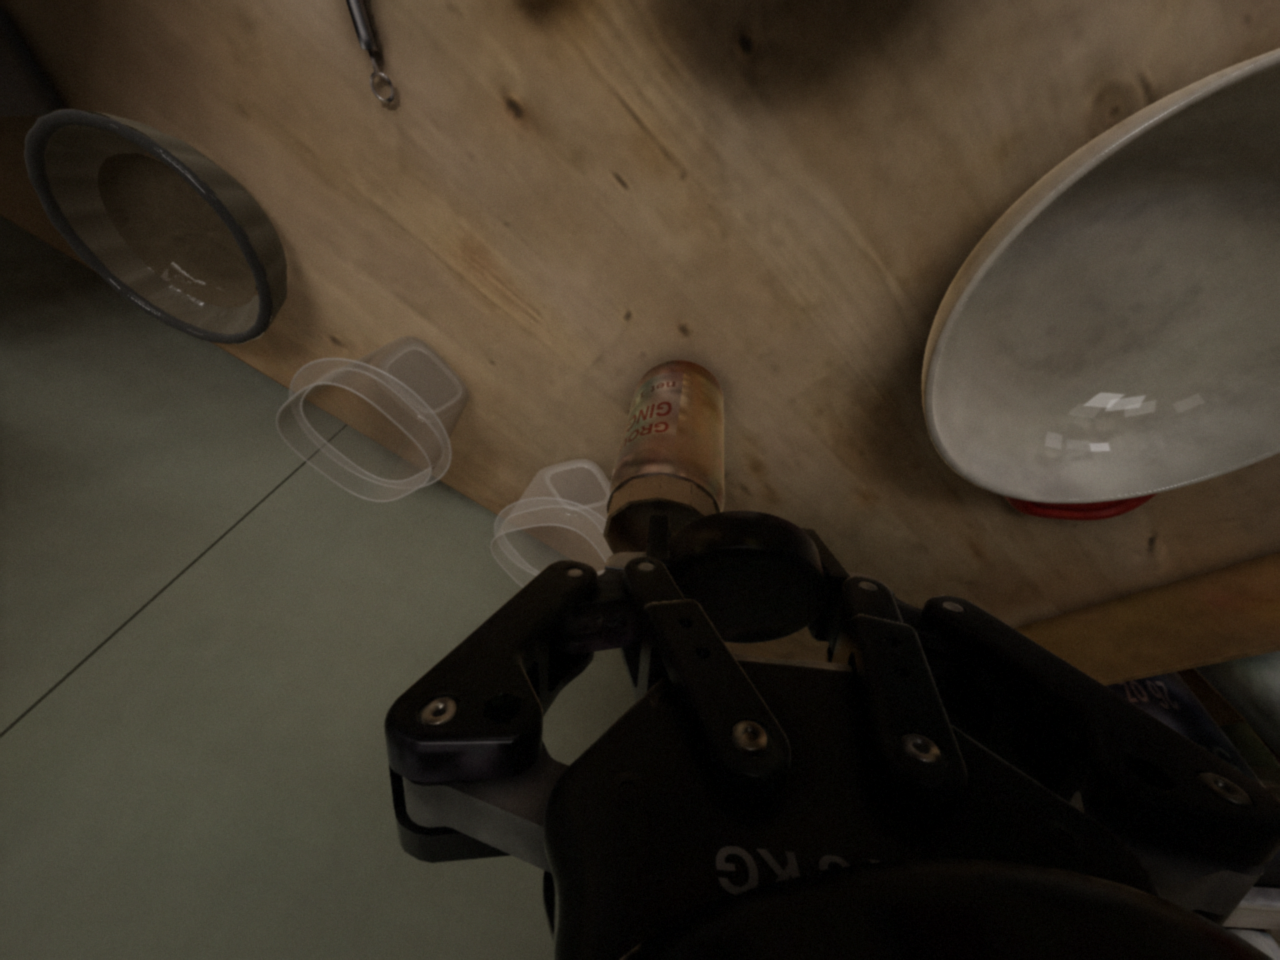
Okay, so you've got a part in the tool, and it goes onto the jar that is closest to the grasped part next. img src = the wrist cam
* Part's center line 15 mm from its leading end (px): (742, 603)
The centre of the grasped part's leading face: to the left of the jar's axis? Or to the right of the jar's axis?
Right
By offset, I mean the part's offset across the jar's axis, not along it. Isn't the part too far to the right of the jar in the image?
Yes
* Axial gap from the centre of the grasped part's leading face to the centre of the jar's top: 15.9 mm
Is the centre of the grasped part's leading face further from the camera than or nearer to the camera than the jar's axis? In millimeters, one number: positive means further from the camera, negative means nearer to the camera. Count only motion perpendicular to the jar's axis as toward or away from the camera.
-8.7
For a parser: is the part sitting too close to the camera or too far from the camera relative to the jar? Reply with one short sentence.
It is too close to the camera.
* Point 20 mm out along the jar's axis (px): (655, 584)
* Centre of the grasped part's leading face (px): (739, 562)
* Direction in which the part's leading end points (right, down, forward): [0.11, -0.66, 0.75]
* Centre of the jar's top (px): (660, 538)
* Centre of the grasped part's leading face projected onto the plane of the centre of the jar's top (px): (737, 525)
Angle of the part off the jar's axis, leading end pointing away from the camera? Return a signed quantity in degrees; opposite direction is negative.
1
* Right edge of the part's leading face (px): (817, 566)
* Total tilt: 1 deg
